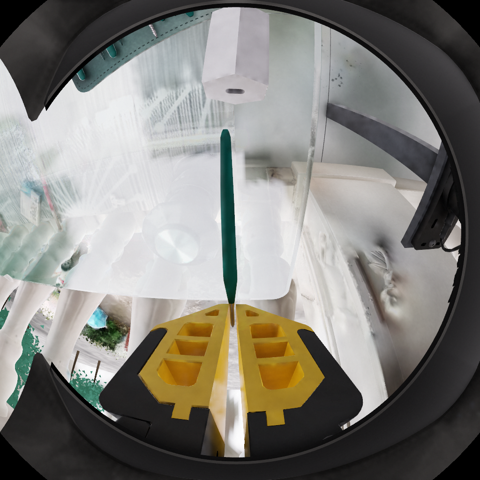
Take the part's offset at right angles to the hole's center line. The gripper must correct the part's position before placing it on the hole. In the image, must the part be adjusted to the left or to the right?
To the right
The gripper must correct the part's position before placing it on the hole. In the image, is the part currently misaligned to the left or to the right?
To the left
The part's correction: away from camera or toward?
Away from the camera.
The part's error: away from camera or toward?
Toward the camera.
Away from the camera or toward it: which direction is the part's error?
Toward the camera.
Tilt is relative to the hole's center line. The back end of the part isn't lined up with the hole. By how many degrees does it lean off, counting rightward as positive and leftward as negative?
+5°
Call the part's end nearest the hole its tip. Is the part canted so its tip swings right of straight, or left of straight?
Left
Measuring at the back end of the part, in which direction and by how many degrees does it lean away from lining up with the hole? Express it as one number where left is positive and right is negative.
-5°
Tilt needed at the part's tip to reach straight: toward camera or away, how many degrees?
Away, 6°
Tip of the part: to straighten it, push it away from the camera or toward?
Away
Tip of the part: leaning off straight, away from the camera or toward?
Toward
